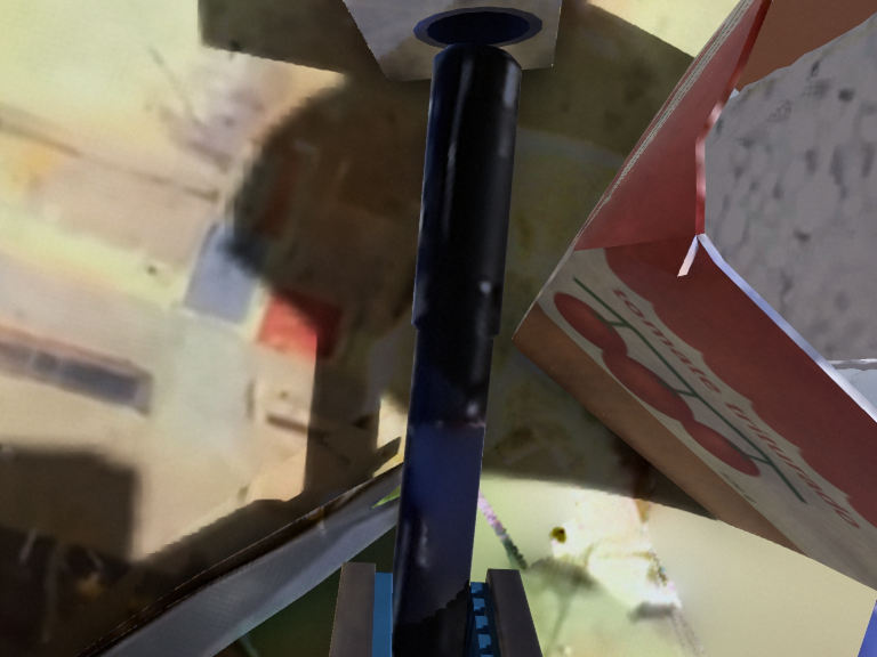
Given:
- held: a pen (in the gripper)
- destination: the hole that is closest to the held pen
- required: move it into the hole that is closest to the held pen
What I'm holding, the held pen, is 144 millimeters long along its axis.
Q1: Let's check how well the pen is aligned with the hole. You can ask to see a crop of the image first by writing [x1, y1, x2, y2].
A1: [290, 0, 800, 510]
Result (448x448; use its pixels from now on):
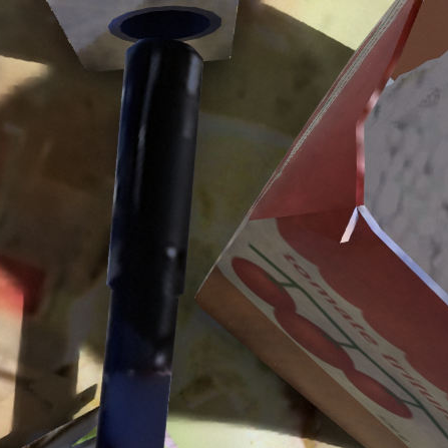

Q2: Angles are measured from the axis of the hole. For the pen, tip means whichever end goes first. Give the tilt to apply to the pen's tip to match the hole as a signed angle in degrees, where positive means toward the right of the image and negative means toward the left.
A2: -8°

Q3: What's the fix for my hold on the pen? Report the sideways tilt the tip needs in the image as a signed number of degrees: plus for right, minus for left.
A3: -8°

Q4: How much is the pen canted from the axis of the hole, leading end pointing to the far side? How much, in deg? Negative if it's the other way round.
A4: 1

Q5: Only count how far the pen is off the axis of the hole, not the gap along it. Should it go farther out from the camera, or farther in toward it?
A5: Farther out from the camera, 6.4 mm.

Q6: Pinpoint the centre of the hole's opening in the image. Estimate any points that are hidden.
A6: [165, 26]

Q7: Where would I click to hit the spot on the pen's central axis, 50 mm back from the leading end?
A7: [142, 284]

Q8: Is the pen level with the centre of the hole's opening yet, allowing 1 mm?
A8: No

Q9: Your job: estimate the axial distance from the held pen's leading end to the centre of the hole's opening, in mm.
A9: 6.9 mm

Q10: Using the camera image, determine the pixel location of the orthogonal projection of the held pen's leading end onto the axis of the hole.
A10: [166, 57]

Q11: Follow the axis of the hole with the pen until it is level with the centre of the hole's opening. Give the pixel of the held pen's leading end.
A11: [163, 13]

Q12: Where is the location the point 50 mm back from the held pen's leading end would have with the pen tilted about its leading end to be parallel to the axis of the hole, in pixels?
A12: [177, 285]
